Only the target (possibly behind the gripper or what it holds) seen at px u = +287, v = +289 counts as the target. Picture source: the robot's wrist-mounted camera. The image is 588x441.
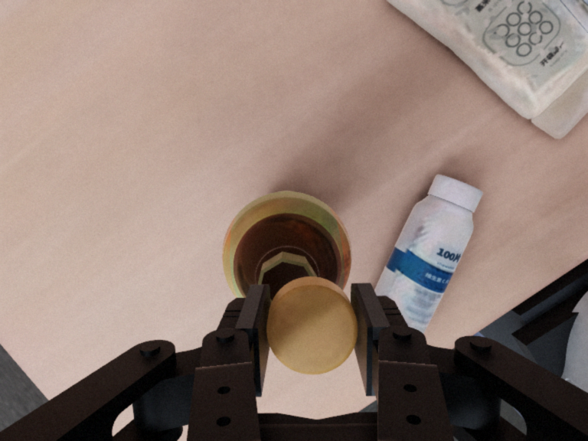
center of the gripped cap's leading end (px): (310, 317)
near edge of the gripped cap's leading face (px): (308, 275)
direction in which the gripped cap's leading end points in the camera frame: [0.02, -0.06, 1.00]
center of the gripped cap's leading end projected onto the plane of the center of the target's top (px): (308, 303)
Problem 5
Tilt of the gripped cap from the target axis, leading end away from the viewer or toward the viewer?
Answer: away
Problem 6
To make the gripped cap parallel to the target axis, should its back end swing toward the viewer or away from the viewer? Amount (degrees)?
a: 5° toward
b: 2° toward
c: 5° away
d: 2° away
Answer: c
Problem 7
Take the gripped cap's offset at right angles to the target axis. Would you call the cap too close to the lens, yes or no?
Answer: No
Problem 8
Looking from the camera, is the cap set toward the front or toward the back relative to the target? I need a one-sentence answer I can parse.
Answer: It is set toward the back.
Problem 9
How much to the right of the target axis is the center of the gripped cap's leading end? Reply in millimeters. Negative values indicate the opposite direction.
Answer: 8.3
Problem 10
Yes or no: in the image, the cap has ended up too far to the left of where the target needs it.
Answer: No
